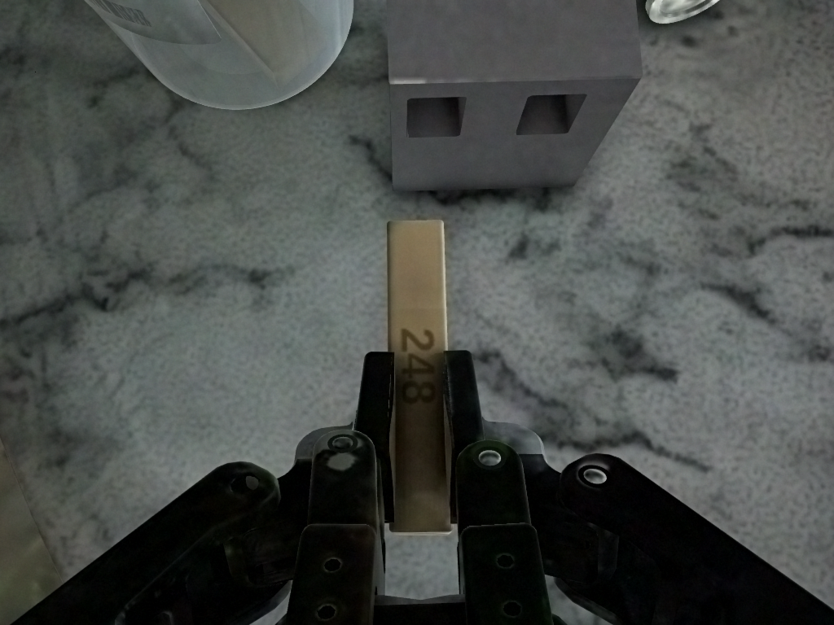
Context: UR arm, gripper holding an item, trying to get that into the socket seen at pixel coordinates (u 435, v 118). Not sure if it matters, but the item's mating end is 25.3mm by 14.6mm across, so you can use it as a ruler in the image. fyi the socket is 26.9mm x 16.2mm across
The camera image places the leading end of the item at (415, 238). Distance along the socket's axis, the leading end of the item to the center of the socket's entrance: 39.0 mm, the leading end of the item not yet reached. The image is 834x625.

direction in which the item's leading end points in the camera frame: [-0.01, -0.96, 0.30]
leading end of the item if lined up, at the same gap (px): (440, 249)
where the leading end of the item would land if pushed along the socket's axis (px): (411, 100)

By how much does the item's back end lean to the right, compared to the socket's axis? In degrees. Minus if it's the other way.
-1

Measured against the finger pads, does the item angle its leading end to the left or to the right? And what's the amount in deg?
right, 1°

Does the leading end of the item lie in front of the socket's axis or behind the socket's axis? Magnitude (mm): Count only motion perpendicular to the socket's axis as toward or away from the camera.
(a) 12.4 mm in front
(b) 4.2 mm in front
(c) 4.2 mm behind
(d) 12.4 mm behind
a

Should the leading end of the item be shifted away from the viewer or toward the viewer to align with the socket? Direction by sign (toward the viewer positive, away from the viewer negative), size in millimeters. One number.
-12.4

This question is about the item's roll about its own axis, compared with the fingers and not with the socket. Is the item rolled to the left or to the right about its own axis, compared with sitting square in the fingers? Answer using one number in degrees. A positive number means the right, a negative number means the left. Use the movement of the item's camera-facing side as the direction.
0

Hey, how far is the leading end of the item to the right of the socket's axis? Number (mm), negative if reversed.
-6.5

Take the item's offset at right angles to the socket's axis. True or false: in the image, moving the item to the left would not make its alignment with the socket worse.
False

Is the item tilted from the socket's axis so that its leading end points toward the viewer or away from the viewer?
away

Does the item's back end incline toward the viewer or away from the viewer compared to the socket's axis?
toward
